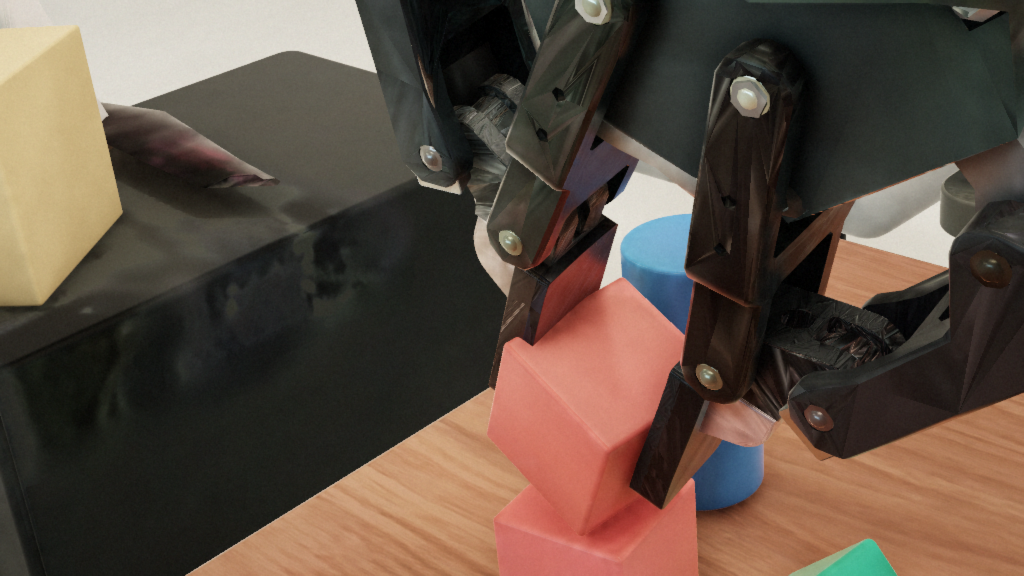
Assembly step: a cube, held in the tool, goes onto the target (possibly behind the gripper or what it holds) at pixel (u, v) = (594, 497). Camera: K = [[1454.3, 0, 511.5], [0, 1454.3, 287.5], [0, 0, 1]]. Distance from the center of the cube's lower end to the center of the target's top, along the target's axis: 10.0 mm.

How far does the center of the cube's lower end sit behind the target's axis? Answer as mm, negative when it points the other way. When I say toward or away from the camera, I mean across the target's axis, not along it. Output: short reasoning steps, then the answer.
Lower end at (588, 449), target at (594, 497)
Gap along the axis ≈ 10.0 mm
Pushed straight on, it lands at (592, 491)
Its miss has a component of 5.8 px away from the viewer
Scale that way ≈ 2.98 px/mm
Offset = 5.8 / 2.98 = 1.9 mm
Final answer: +1.9
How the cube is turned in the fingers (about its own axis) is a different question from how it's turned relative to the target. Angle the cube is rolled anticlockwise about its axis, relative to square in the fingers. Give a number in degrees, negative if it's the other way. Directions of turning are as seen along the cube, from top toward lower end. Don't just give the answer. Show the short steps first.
Across its lower end, its midline runs from (541, 399) to (637, 501)
Square in the fingers, that would run from (530, 407) to (648, 492)
So it's rolled about 12° clockwise
Final answer: -12
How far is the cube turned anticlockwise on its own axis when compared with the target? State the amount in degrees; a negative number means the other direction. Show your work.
Across its lower end, its midline runs from (541, 399) to (637, 501)
Matched to the target, that would run from (527, 410) to (650, 489)
So it's rolled about 16° clockwise
Final answer: -16
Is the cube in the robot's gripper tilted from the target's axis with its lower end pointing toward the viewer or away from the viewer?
away
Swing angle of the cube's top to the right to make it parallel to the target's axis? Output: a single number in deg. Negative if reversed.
-13
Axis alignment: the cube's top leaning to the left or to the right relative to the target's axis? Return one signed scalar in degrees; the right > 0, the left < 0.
+13
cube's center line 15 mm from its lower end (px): (602, 403)
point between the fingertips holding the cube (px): (603, 419)
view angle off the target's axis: 54°
